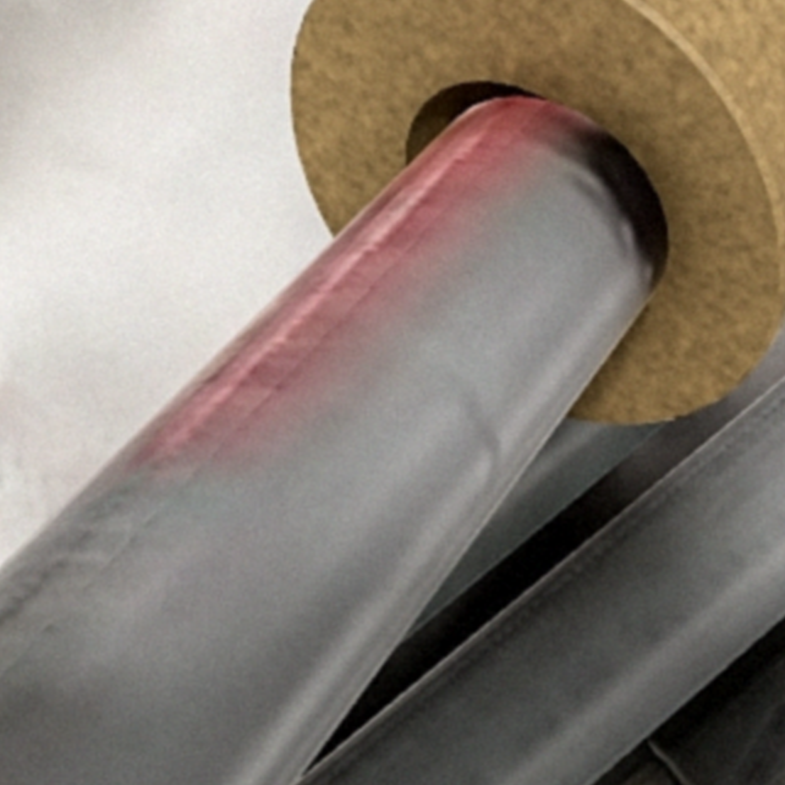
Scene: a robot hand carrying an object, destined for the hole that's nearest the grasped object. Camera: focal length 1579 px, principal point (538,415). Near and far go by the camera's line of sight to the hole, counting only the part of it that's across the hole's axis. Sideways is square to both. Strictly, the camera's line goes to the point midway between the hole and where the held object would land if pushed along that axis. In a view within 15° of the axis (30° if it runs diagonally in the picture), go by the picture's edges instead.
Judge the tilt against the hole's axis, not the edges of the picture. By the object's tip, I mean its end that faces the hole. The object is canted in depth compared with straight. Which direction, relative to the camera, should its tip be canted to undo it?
Toward the camera
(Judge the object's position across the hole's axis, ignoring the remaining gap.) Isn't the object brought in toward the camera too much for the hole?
Yes
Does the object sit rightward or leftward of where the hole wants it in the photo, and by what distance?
Rightward, 2 mm
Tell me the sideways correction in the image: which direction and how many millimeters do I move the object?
Left, 2 mm
